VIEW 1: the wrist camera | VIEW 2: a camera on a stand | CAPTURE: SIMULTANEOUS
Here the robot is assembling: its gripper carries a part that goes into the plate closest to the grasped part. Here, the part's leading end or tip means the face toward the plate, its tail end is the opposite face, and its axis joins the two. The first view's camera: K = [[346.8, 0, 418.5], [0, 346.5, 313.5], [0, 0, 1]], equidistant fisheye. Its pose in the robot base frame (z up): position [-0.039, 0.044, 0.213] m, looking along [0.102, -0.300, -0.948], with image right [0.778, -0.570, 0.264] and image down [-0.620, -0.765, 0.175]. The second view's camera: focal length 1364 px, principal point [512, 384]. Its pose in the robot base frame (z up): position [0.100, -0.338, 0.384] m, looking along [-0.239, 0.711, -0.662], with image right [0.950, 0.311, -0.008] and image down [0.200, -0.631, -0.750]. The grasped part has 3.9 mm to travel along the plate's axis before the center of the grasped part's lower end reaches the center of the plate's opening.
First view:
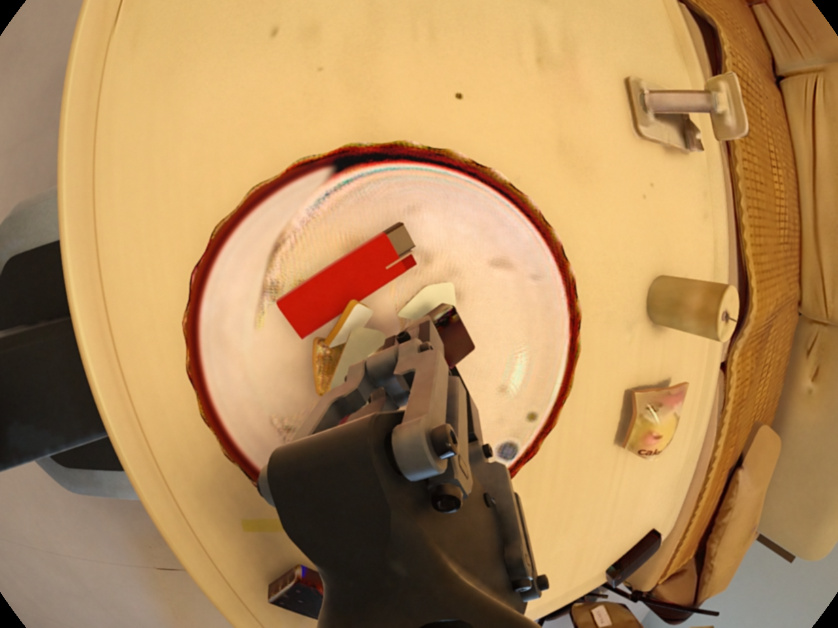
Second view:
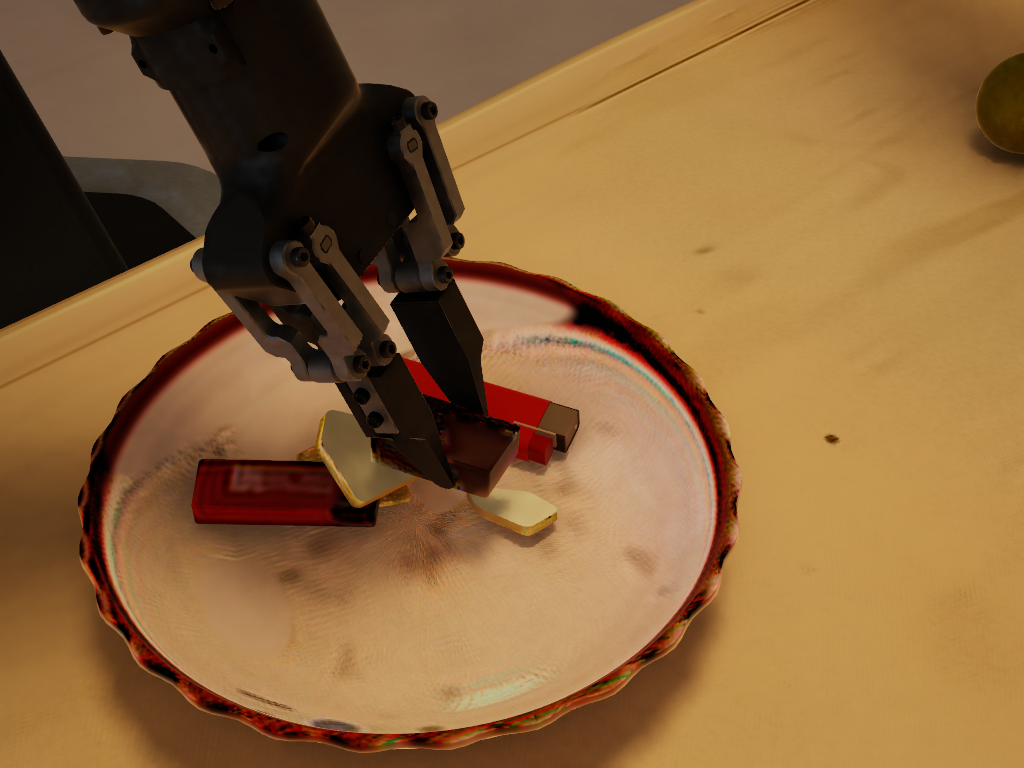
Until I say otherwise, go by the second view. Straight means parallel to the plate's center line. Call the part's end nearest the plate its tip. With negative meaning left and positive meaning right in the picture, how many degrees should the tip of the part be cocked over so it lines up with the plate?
4°

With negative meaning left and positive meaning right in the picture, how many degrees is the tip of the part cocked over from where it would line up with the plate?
-4°

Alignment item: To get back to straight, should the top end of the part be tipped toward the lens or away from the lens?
The top end should be tipped 2° away from the lens.

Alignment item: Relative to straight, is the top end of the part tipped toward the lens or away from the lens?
The top end is tipped 2° toward the lens.
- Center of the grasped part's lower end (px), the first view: [420, 350]
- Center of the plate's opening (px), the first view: [407, 364]
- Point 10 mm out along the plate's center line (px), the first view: [412, 371]
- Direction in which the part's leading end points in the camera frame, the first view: [-0.32, -0.13, 0.94]
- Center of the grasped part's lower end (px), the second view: [441, 454]
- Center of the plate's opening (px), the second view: [412, 463]
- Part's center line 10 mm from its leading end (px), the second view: [442, 434]
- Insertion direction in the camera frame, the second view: [0.01, 0.75, 0.66]
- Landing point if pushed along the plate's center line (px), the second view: [441, 462]
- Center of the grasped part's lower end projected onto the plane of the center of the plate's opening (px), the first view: [418, 348]

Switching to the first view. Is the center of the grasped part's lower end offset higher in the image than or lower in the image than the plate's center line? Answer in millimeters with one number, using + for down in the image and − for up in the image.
-8

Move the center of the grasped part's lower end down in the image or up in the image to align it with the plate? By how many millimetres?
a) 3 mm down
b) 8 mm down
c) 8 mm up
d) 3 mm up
b
